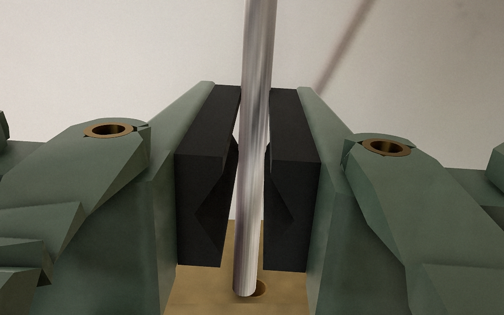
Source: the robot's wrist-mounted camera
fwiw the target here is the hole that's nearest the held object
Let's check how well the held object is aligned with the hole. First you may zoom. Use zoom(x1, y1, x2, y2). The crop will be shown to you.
zoom(170, 185, 300, 315)
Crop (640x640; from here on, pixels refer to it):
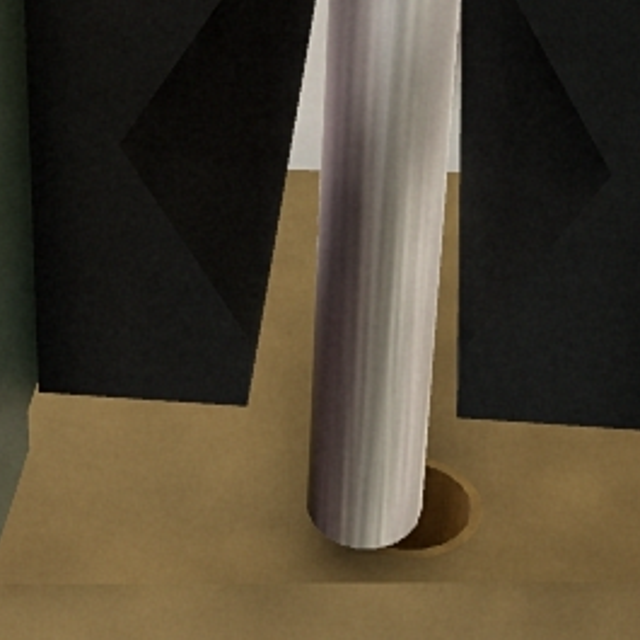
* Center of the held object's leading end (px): [363, 509]
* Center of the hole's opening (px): [406, 504]
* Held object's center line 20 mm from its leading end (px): [376, 278]
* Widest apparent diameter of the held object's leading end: 115 px
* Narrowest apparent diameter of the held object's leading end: 85 px
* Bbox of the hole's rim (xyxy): [342, 463, 471, 549]
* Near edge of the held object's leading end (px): [360, 552]
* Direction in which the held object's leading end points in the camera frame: [-0.05, 0.91, 0.40]
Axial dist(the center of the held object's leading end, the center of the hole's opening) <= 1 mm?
Yes
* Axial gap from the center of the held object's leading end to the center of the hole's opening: 1 mm
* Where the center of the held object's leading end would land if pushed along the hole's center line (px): [363, 519]
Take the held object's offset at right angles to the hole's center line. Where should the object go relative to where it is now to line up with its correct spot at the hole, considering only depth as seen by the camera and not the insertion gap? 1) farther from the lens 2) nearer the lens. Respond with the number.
1
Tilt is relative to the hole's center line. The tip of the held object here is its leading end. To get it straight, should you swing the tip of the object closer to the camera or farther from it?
closer
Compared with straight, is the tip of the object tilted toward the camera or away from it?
The tip is tilted 5° away from the camera.
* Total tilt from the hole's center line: 5°
